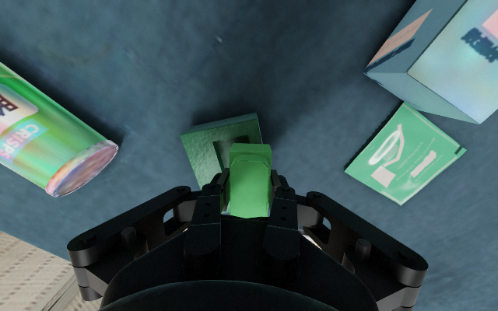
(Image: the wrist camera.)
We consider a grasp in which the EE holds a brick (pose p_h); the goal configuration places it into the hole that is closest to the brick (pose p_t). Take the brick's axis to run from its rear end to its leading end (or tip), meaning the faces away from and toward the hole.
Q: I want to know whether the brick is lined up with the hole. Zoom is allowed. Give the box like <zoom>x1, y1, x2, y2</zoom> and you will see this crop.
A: <zoom>180, 90, 320, 230</zoom>
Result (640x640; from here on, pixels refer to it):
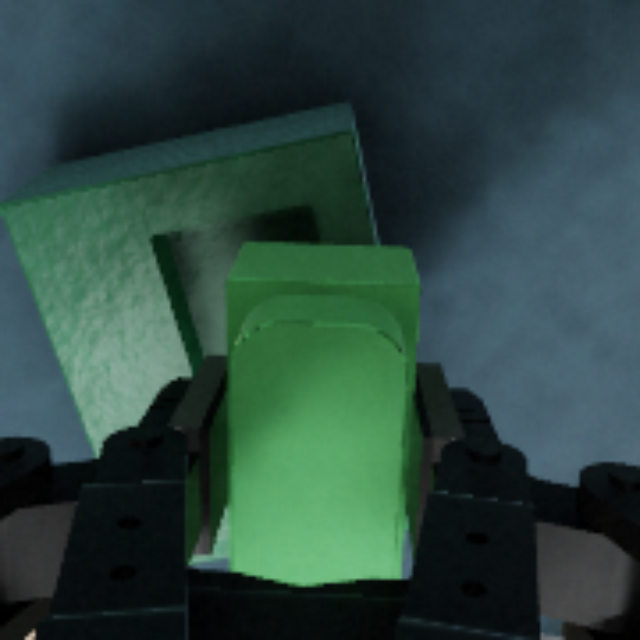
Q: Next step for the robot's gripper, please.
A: Tilt the brick's rear end 4 degrees to the far side, pivoting on its leading end. Roll it 14 degrees counterclockwise, as seen from its rear end. Move the brick 12.4 mm left and 2.9 mm to the far side. Then slide it straight in.
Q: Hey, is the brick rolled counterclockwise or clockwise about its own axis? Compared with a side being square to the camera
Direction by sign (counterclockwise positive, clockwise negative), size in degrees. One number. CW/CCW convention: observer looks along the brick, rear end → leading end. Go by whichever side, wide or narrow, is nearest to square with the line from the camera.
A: 2
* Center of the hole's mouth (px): (267, 359)
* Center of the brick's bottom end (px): (322, 397)
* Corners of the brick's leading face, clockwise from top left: (242, 241), (412, 247), (393, 534), (244, 527)
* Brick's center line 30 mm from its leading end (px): (316, 477)
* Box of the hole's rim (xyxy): [148, 202, 372, 493]
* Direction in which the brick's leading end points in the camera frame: [0.04, -0.33, 0.94]
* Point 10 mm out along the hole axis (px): (263, 381)
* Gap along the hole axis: 18.9 mm
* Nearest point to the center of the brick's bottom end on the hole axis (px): (260, 403)
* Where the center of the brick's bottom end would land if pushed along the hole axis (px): (323, 354)
